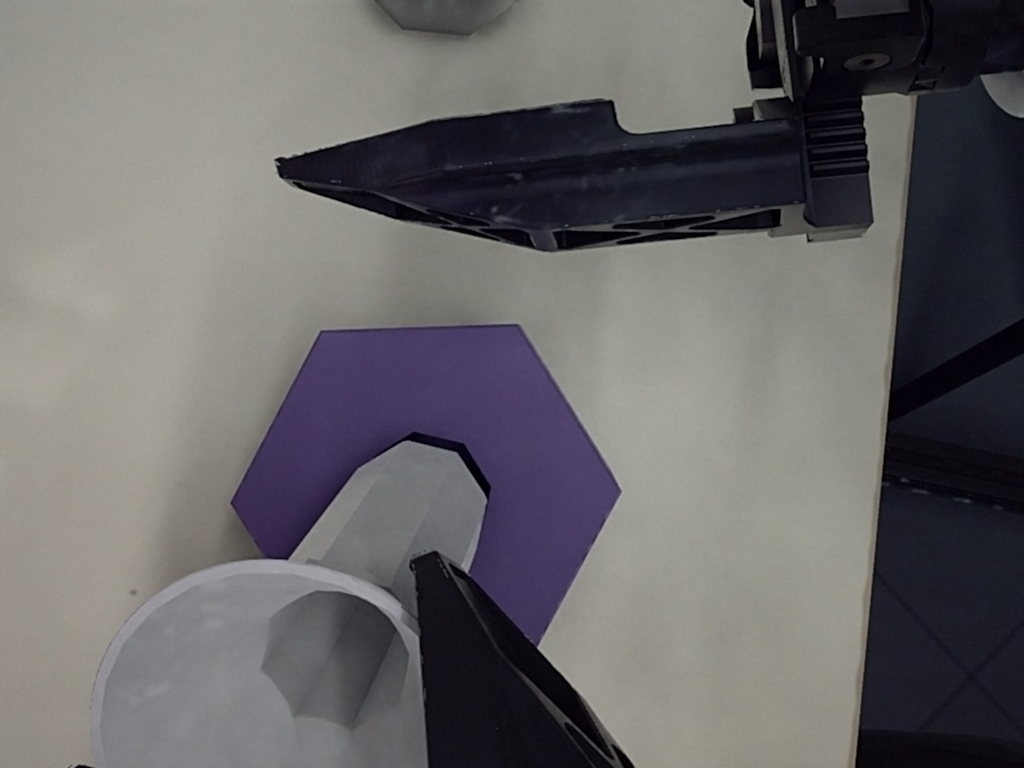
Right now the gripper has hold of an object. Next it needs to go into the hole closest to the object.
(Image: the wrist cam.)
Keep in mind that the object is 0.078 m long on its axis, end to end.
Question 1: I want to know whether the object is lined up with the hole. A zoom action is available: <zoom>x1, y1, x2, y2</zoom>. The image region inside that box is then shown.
<zoom>210, 358, 620, 768</zoom>
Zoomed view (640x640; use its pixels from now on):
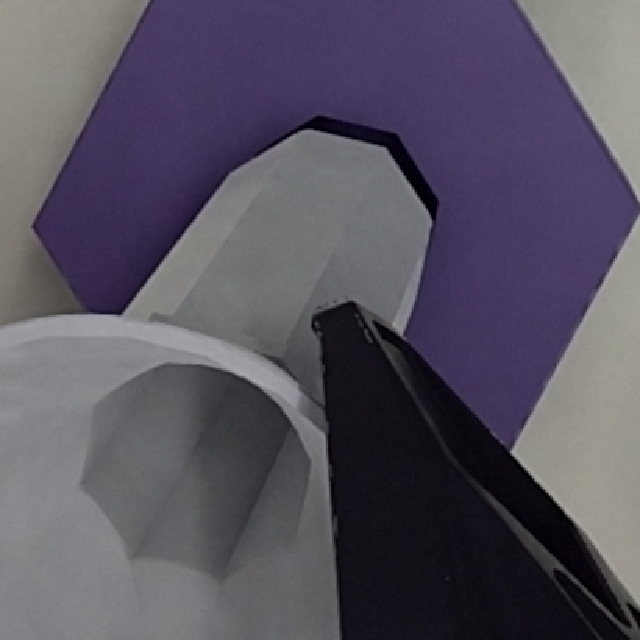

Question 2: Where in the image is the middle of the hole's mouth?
(335, 218)

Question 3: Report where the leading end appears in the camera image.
(330, 224)

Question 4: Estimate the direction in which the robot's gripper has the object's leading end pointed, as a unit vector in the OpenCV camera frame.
[0.11, -0.24, 0.96]

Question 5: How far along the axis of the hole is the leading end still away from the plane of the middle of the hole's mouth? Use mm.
Hard to tell from nearly end-on: about 7 to 30 mm. A look from the side would help.

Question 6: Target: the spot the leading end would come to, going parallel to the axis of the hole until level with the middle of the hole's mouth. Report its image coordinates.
(345, 202)

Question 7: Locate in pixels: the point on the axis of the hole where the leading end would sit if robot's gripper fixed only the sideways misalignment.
(319, 241)

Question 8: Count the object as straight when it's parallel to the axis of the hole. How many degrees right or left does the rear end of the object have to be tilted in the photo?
5° right.

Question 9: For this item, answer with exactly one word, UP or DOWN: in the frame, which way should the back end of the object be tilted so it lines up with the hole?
UP

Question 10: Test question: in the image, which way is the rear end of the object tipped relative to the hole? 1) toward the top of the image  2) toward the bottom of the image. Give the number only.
2

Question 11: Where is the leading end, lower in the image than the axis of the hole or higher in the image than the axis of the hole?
higher

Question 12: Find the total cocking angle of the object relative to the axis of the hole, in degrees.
13
